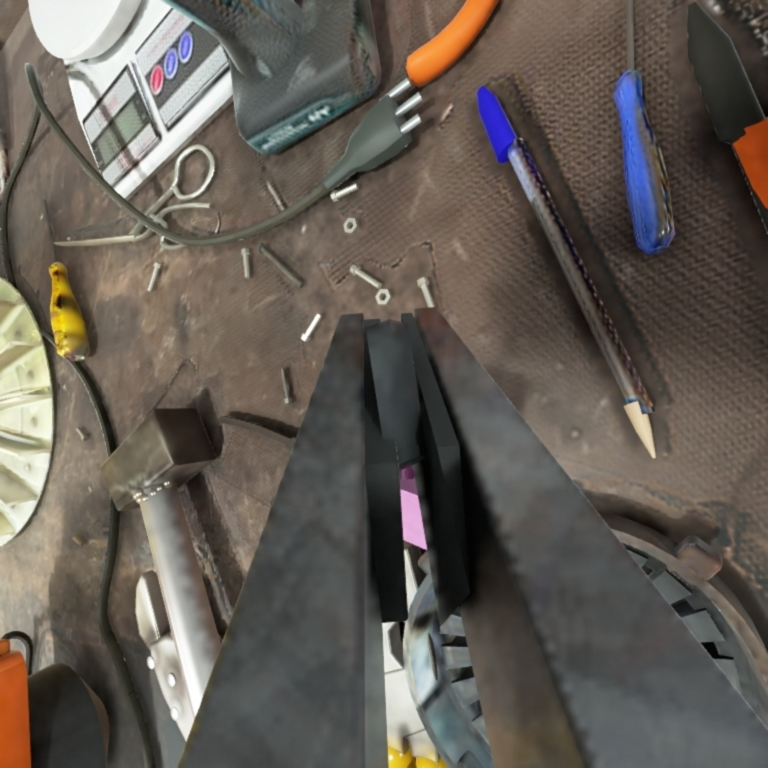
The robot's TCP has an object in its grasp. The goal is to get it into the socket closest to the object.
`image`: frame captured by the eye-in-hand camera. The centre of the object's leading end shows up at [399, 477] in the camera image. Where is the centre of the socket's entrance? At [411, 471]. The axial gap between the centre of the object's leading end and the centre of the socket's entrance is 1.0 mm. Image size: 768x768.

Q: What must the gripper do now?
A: Swing the object's tail end 26 deg away from the camera, pivoting on its leading end. Move the object 3 mm right and 3 mm away from the camera. Then guide it straight in.

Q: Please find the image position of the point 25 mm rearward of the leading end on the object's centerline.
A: [396, 446]

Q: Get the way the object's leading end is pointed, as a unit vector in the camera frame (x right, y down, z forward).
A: [0.06, 0.48, 0.88]

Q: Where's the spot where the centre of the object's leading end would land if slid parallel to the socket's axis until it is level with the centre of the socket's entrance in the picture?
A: [400, 479]

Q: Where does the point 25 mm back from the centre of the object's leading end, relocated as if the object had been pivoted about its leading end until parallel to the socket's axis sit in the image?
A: [393, 406]
